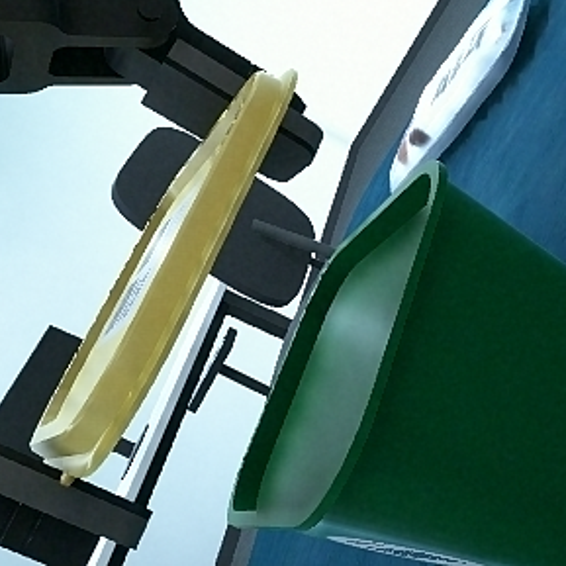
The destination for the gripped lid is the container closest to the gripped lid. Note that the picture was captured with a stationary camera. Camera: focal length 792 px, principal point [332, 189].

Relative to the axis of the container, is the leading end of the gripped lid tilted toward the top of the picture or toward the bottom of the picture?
down
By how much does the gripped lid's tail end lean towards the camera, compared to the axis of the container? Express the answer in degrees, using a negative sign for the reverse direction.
7
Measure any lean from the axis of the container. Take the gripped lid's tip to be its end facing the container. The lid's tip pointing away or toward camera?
away
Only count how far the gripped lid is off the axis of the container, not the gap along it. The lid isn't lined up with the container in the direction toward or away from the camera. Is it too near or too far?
Too near
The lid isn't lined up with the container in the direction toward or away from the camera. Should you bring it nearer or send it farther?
Farther
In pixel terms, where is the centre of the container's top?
[322, 351]
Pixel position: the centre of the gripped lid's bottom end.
[164, 283]
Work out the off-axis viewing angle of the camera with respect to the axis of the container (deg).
79 deg
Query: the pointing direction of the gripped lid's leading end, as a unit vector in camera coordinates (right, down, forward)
[0.84, 0.49, 0.23]
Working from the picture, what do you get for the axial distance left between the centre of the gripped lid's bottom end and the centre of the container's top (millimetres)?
36.1 mm
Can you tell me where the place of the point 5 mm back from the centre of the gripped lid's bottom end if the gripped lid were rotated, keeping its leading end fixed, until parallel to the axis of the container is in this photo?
[141, 272]
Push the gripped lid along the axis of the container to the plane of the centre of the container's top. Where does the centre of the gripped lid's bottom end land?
[329, 358]
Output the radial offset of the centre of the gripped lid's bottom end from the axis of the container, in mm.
10.3 mm
